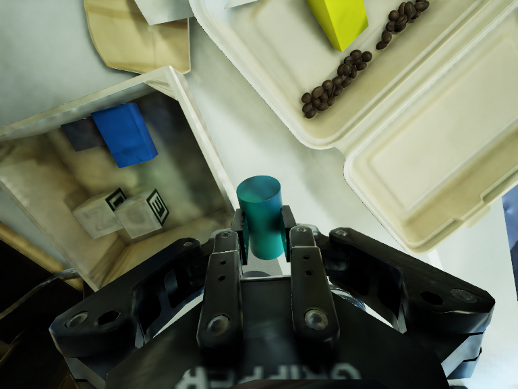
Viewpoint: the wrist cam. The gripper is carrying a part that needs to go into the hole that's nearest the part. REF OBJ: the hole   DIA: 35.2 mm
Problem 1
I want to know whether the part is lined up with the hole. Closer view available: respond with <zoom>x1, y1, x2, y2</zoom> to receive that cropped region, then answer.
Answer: <zoom>160, 150, 340, 330</zoom>
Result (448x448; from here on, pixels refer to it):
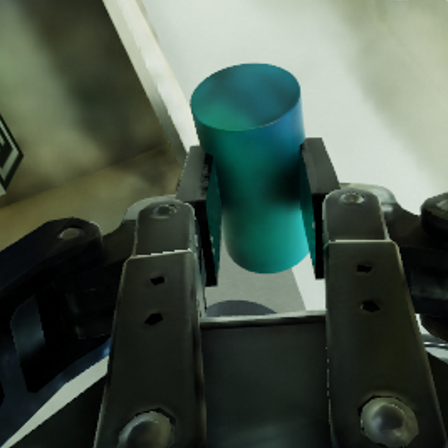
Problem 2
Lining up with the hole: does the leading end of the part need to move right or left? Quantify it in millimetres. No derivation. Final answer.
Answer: 3.2 mm left
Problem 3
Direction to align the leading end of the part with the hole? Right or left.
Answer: Left
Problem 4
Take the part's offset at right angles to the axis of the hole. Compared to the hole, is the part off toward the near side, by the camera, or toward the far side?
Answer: Toward the far side, 5.6 mm.
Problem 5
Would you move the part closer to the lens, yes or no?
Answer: Yes
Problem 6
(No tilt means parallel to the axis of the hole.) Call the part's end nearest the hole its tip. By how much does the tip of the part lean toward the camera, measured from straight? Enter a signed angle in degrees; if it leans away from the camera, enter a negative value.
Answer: -19.8°
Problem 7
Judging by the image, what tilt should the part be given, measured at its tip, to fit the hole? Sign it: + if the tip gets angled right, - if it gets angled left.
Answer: -12.9°
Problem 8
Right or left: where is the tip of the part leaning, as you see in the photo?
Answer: right
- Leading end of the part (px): (269, 236)
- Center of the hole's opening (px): (243, 334)
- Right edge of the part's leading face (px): (314, 238)
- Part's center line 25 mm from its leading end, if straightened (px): (281, 168)
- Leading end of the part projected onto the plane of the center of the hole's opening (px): (254, 325)
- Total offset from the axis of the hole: 6.4 mm
